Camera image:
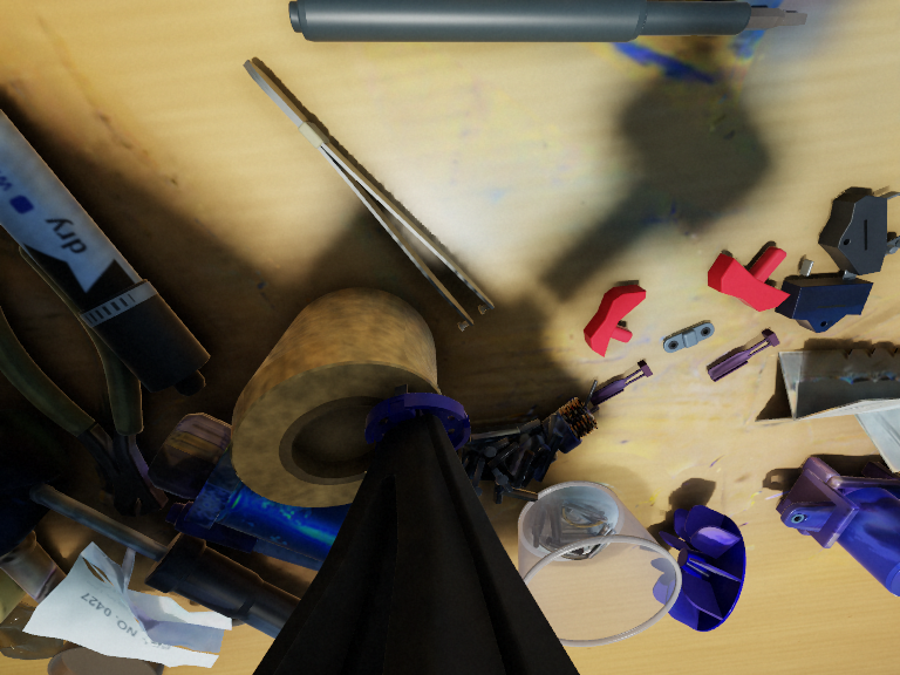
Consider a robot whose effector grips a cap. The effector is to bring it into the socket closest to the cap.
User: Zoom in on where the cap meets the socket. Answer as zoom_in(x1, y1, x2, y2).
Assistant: zoom_in(220, 190, 680, 650)
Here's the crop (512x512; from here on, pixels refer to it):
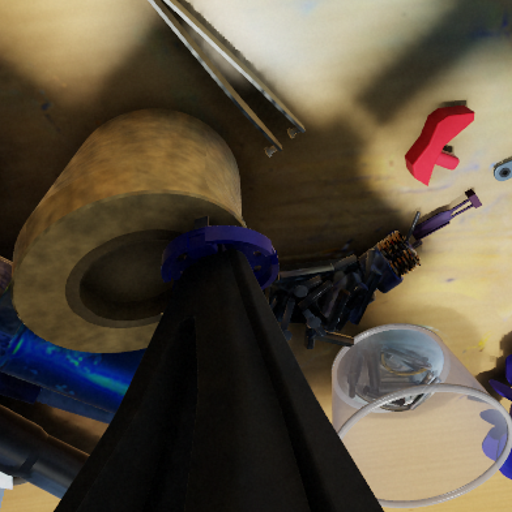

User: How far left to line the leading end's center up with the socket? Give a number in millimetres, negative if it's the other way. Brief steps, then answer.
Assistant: Leading end at (219, 241), socket at (142, 282)
Gap along the axis ≈ 1.6 mm
Pushed straight in, it lands at (218, 237)
Its miss has a component of 84.8 px right
Scale that way ≈ 4.13 px/mm
Offset = 84.8 / 4.13 = 20.5 mm
Final answer: 20.5

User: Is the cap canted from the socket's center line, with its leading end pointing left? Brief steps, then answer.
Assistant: Leading end at (219, 241)
10 mm back along its center line: (220, 278)
If it were straight, that would be at (231, 272)
The difference has a component of 11.6 px left
At about 4.39 px/mm, that's 11.6 / 4.39 = 2.6 mm
Its tail end leans asin(2.6 / 10) = 15° that way, so its leading end points right
Final answer: no

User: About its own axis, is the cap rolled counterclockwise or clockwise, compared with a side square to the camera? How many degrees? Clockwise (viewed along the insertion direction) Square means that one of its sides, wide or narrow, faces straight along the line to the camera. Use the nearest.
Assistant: 22° counterclockwise

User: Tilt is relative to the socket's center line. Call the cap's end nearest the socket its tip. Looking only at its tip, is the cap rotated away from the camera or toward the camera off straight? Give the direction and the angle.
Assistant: Toward the camera, 7°

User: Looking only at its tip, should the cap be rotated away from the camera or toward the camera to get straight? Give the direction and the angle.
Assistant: Away from the camera, 7°

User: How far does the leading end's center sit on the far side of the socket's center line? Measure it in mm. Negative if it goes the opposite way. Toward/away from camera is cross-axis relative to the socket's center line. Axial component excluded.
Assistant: -7.8

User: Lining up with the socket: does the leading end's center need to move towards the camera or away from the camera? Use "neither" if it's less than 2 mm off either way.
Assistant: away

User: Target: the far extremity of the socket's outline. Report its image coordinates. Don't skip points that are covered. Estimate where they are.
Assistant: (155, 315)

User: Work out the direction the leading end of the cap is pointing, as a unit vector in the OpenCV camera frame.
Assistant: [-0.07, -0.72, 0.69]

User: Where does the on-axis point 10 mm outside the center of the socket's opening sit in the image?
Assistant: (149, 315)
